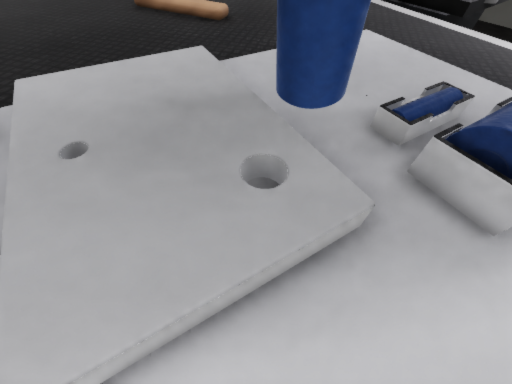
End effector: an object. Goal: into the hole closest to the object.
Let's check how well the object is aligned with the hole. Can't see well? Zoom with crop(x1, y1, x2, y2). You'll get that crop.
crop(160, 0, 470, 310)
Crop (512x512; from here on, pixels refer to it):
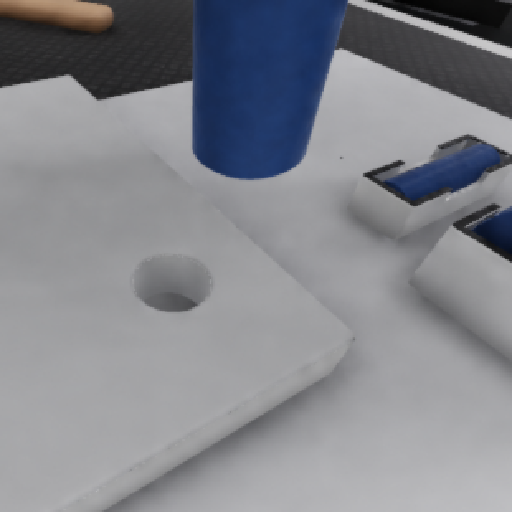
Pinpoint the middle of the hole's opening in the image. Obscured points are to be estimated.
(172, 279)
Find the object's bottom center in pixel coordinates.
(247, 146)
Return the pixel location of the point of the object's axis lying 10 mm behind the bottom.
(259, 67)
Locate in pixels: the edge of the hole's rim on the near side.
(166, 310)
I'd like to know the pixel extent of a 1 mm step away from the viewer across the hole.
3.3
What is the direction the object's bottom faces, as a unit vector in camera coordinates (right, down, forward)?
[0.06, 0.56, 0.83]
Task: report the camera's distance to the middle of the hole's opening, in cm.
8.6 cm
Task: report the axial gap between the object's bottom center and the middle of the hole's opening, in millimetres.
34.9
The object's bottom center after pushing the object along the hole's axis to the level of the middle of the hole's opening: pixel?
(213, 309)
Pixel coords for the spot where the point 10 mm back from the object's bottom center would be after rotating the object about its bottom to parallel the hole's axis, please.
(265, 64)
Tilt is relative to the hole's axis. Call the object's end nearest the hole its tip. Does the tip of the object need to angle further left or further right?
Further left
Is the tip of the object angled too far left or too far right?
Too far right
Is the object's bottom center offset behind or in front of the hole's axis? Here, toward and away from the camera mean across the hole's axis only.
In front
